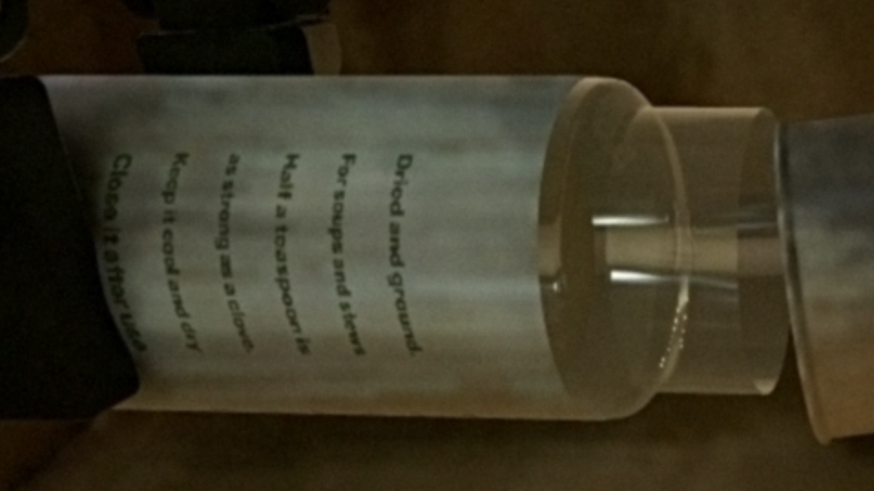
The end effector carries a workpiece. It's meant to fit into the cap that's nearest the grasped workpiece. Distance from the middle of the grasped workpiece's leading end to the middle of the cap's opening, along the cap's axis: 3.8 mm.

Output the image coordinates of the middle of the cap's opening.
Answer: (802, 284)
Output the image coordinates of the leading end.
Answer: (769, 253)
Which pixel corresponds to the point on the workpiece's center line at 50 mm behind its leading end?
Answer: (388, 248)
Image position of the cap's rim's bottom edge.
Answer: (823, 438)
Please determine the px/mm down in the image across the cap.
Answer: 8.0
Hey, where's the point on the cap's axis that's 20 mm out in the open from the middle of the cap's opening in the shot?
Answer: (644, 303)
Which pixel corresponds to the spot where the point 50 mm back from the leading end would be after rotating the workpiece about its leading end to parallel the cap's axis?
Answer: (376, 302)
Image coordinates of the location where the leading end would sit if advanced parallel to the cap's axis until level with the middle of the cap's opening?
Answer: (799, 249)
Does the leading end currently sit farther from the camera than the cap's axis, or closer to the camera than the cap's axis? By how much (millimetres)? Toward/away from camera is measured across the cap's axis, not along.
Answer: Hard to tell from this view: somewhere between 5 mm closer and 7 mm farther. A closer look or another angle would help.
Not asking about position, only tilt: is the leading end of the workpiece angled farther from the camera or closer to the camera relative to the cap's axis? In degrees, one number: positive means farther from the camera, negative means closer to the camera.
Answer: -5.2
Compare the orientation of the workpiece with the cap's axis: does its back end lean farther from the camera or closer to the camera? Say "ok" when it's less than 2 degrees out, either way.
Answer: farther
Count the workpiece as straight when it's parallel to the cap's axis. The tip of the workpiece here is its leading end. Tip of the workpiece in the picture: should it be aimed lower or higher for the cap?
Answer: higher
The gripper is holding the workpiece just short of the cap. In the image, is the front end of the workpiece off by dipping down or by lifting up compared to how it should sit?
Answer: down
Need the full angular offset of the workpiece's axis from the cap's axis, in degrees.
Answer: 9.4 degrees
